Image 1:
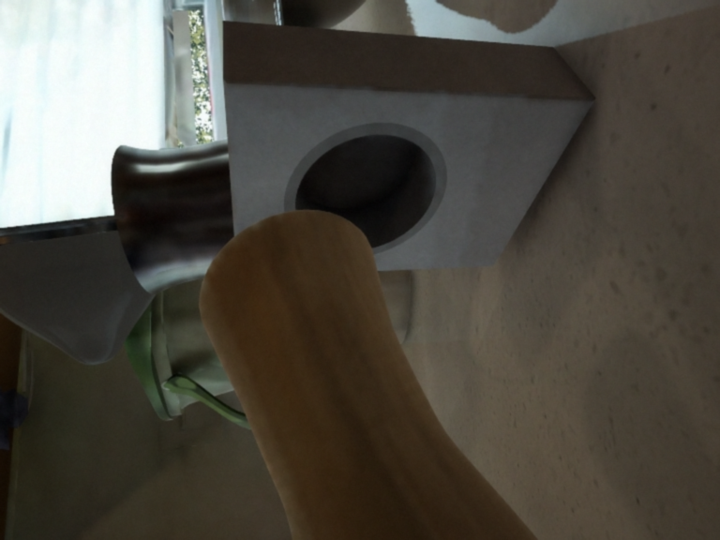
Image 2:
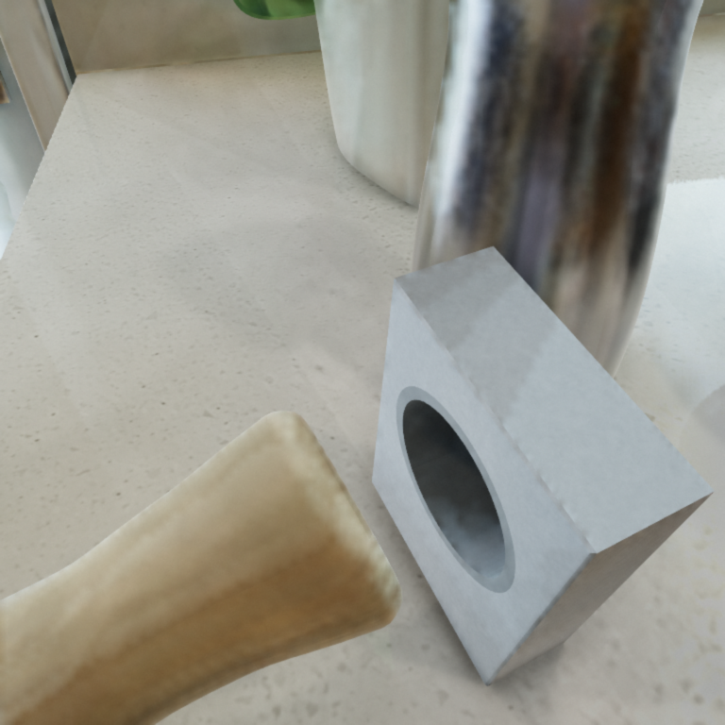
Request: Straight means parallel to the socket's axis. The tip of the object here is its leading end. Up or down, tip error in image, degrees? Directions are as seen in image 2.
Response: Up 8°

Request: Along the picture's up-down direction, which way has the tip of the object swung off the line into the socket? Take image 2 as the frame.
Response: Upward

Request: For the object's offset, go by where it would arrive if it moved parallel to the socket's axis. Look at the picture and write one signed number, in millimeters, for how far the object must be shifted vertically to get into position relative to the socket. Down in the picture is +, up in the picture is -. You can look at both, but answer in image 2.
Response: +6.0 mm

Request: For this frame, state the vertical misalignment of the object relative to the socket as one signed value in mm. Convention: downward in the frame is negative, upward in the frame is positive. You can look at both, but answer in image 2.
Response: +6.0 mm

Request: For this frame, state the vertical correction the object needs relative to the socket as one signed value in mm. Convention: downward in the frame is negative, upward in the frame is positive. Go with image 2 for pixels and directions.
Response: -6.0 mm

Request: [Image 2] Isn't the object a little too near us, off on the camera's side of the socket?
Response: Yes

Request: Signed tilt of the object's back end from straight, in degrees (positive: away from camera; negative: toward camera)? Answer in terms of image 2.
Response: +11°

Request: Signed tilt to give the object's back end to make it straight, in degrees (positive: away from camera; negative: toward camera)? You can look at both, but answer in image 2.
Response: -11°
